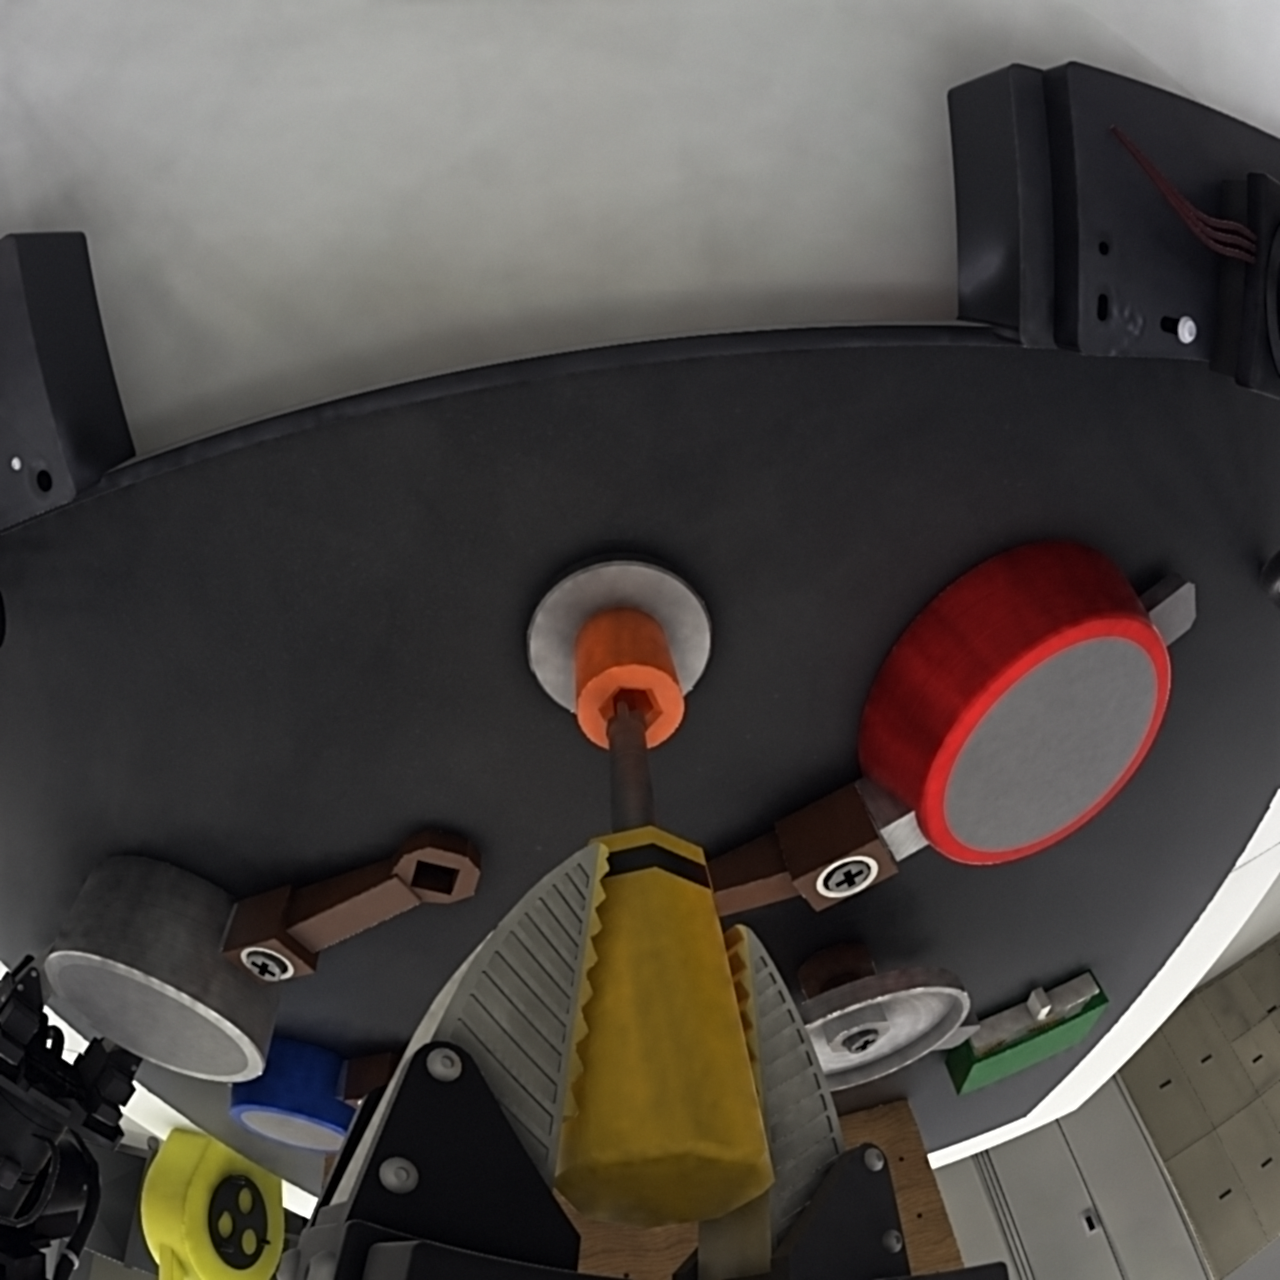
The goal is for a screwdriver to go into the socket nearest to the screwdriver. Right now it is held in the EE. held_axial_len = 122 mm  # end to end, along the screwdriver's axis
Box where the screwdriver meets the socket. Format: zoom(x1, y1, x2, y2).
zoom(560, 660, 710, 810)
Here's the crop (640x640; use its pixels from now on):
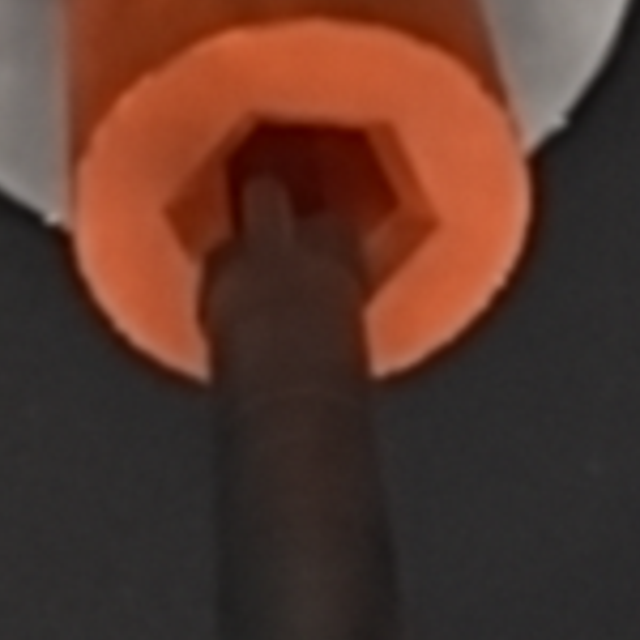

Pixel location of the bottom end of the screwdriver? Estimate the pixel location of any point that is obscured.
(279,238)

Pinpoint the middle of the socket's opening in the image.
(301,217)

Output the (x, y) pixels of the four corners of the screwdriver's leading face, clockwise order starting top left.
(257,160), (365,217), (301,313), (193,259)

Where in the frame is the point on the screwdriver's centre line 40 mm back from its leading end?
(308,612)

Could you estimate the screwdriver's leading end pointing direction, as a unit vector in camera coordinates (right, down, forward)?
[-0.05, -0.34, 0.94]

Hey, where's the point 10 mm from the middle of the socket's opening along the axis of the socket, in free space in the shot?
(318,319)

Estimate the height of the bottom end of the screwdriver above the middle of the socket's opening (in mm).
1.9 mm

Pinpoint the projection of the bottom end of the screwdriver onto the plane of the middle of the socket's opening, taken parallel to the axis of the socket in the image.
(276,219)

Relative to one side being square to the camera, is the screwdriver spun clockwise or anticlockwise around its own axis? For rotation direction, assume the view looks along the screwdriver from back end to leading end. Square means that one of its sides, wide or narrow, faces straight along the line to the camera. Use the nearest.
Clockwise

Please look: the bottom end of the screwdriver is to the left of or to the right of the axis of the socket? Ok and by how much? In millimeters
Left, 1.5 mm

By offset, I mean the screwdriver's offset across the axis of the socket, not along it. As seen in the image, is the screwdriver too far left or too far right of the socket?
Too far left

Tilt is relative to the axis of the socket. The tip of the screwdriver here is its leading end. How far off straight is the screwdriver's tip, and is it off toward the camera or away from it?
10°, away from the camera

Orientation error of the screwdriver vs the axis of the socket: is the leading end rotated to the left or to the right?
Right
